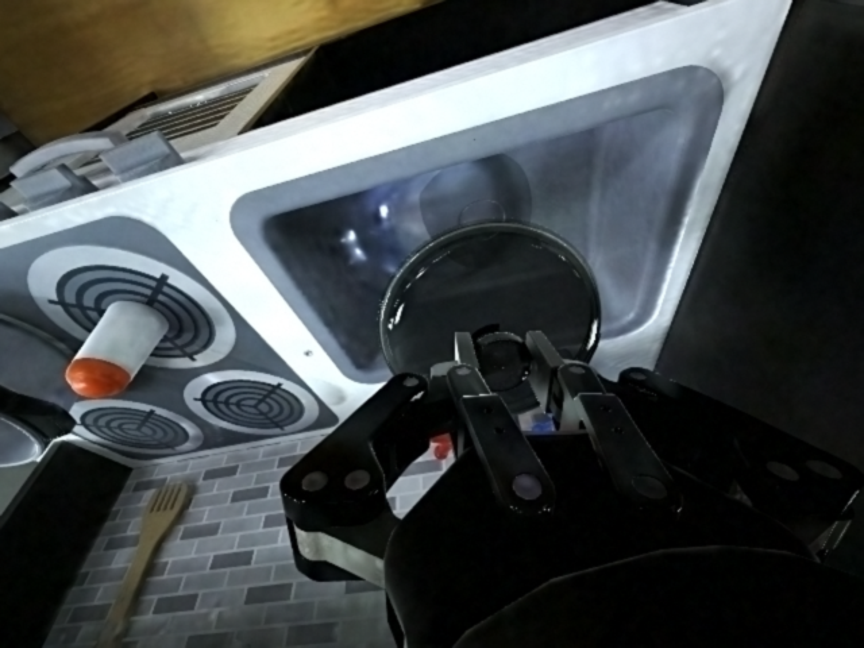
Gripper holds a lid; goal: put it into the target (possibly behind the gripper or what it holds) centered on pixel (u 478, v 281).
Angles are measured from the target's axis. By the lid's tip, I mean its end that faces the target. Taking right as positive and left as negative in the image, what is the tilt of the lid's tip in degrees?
-3°
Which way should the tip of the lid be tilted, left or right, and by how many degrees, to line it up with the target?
Right, 3 degrees
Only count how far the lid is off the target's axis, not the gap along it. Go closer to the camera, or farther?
Farther.
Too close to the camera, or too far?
Too close.
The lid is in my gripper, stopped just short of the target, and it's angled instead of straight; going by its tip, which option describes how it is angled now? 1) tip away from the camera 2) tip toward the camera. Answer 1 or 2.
1
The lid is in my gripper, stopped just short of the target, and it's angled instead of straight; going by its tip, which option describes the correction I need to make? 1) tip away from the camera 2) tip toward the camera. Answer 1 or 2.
2
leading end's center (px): (487, 328)
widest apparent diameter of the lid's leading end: 223 px
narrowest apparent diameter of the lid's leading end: 190 px
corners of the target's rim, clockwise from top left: (252, 221), (696, 97), (636, 323), (363, 377)
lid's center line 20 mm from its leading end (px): (494, 348)
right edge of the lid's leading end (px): (598, 301)
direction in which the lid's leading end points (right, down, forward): [-0.03, -0.49, 0.87]
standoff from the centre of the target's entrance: 0.0508 m
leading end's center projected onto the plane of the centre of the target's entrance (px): (474, 270)
